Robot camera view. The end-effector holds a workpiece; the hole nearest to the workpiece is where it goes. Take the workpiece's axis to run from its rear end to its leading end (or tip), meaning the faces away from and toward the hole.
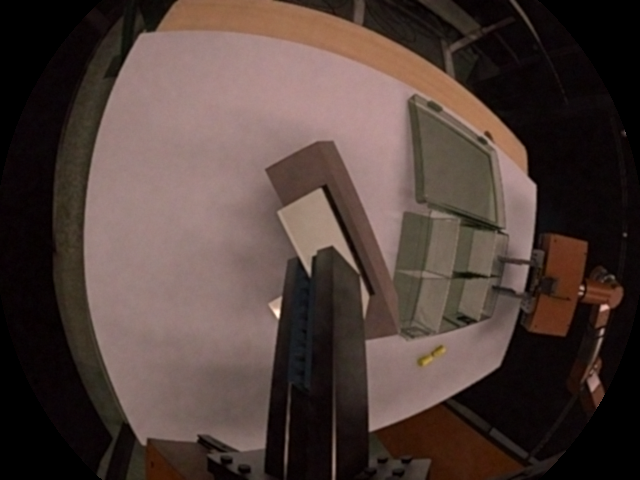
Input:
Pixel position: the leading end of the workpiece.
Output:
(346, 247)
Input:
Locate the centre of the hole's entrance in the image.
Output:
(350, 246)
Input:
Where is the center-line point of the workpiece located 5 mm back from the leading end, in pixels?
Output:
(344, 251)
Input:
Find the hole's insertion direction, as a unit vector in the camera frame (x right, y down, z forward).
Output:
[0.24, -0.42, 0.87]
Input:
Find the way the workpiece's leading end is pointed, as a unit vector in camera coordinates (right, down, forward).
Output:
[0.30, -0.40, 0.87]
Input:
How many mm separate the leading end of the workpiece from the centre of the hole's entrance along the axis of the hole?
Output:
3.3 mm
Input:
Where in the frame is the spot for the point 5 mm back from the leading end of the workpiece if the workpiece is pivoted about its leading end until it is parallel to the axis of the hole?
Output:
(345, 252)
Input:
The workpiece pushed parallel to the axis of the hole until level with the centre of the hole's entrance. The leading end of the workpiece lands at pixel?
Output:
(347, 244)
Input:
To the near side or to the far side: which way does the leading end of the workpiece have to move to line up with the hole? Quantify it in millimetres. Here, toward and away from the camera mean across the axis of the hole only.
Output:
far side, 0.6 mm
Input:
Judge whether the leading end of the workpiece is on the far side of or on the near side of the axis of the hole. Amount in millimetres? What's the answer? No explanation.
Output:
near side, 0.6 mm
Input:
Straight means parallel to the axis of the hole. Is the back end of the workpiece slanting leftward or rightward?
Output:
It slants leftward.
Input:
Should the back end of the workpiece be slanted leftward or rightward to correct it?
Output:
It should be slanted rightward.
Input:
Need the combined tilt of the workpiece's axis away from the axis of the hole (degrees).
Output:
3°
